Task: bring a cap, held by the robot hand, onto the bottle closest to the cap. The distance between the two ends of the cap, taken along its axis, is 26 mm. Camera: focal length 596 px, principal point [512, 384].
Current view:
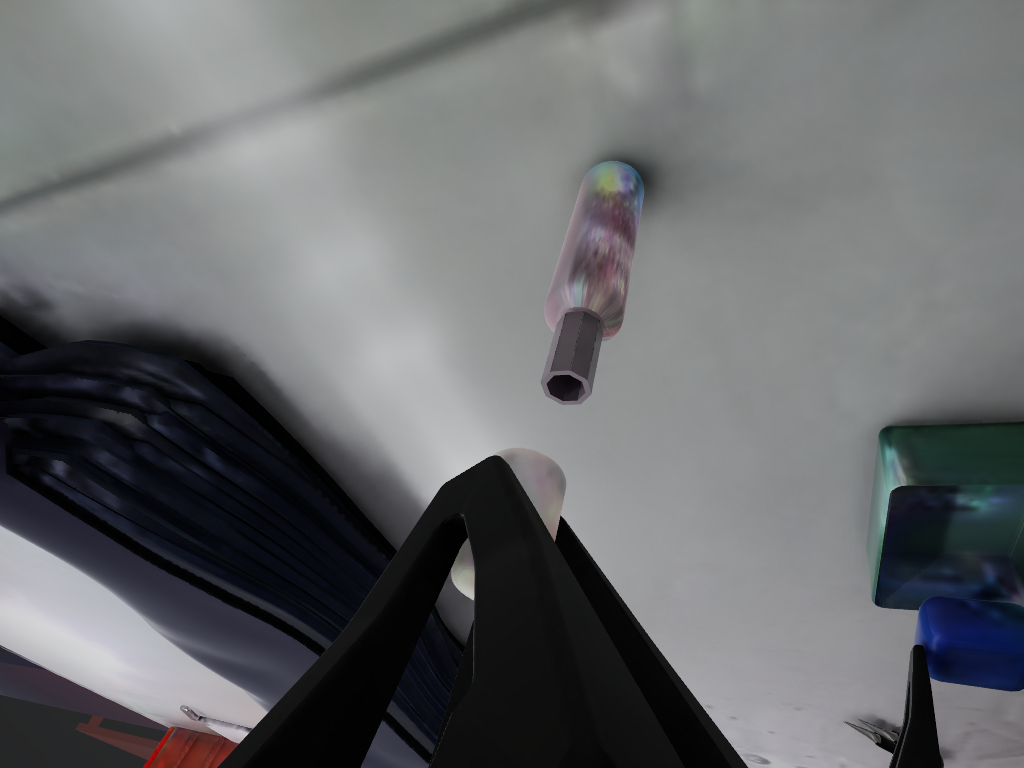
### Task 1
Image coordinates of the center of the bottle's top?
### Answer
[565, 388]

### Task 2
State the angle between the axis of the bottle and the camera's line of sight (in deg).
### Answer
47 degrees

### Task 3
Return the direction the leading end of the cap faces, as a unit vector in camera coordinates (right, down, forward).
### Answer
[0.23, -0.67, 0.71]

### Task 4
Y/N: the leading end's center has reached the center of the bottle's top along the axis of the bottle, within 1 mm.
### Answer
No

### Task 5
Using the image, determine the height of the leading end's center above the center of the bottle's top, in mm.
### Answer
31.6 mm

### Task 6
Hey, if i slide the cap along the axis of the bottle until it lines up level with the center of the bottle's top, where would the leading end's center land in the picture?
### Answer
[554, 365]

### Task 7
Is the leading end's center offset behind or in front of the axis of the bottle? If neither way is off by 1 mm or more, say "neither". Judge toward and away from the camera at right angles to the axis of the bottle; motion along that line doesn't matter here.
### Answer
In front

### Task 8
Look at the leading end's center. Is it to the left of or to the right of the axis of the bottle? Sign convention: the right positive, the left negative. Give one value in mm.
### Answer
-3.9

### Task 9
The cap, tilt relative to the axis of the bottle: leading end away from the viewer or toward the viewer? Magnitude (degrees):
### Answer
Away, 3 degrees
